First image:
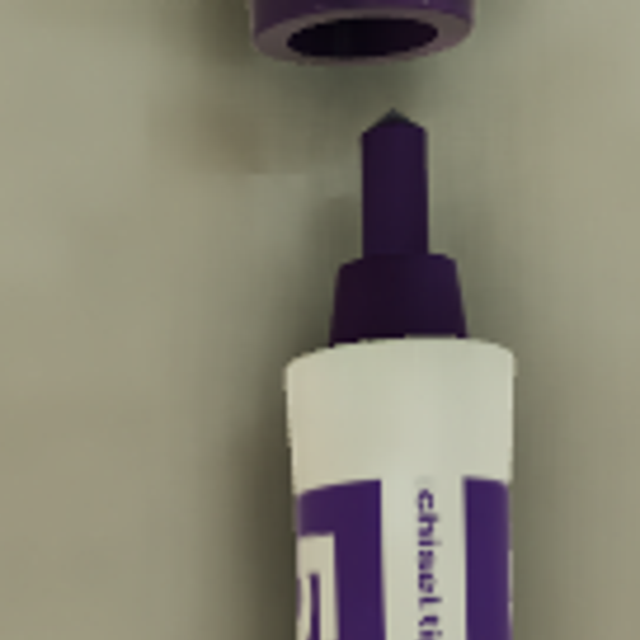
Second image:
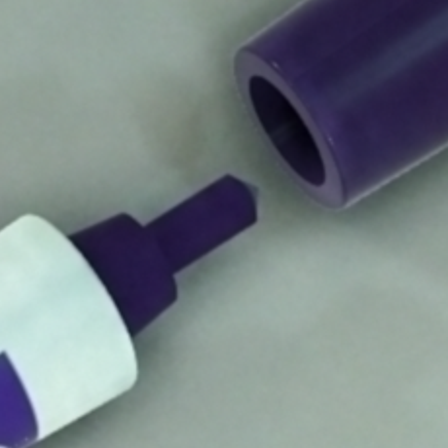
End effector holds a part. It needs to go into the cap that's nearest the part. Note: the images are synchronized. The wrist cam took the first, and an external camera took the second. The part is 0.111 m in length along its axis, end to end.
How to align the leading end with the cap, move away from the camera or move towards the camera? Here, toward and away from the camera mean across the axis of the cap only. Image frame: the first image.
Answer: Towards
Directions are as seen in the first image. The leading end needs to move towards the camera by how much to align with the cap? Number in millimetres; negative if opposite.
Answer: 1
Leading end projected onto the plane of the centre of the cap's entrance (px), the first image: (392, 41)
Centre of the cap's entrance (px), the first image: (361, 38)
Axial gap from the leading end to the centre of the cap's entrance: 5 mm
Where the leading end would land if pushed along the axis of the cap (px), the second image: (303, 157)
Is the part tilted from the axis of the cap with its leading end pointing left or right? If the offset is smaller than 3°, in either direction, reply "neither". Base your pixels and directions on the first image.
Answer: neither
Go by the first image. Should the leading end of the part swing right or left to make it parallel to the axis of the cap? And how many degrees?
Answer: 1° right
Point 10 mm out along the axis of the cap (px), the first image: (362, 175)
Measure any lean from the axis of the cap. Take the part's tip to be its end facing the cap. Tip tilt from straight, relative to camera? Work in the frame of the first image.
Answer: 4° away from the camera.
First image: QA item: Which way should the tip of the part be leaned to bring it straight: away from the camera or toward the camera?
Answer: The tip should be leaned 4° toward the camera.
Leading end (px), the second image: (258, 187)
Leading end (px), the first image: (392, 108)
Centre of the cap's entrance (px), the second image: (286, 131)
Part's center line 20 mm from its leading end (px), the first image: (398, 373)
